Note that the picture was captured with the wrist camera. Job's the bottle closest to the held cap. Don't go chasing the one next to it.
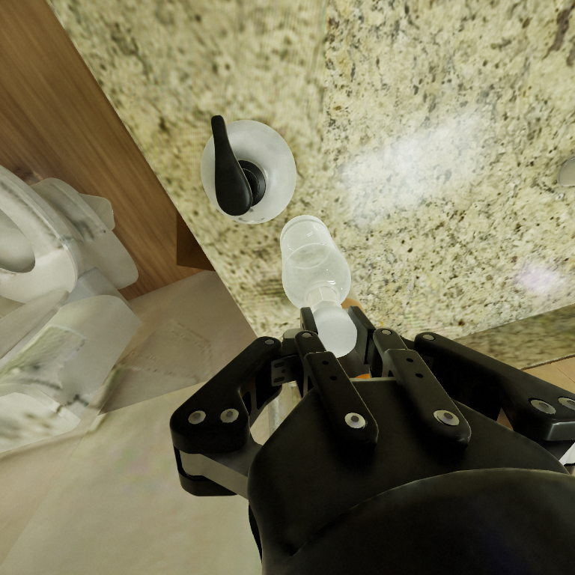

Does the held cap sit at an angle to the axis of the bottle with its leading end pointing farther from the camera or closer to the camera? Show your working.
Leading end at (329,324)
10 mm back along its center line: (332,332)
If it were straight, that would be at (332,334)
The difference has a component of 2.4 px closer to the camera
At about 1.17 px/mm, that's 2.4 / 1.17 = 2.1 mm
Its tail end leans asin(2.1 / 10) = 12° that way, so its leading end points farther from the camera
Answer: farther
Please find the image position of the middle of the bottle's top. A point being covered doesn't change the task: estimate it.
(325,312)
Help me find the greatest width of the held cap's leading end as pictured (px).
43 px
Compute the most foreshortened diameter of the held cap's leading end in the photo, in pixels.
38 px
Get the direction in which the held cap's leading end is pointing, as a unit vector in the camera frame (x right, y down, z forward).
[-0.04, -0.32, 0.95]
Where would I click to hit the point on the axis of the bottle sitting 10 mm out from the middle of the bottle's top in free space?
(328,321)
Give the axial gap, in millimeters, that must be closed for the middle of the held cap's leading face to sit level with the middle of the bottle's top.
11.7 mm
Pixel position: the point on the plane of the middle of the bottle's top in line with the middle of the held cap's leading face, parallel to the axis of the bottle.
(326,314)
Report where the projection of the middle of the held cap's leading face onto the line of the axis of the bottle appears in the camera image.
(328,322)
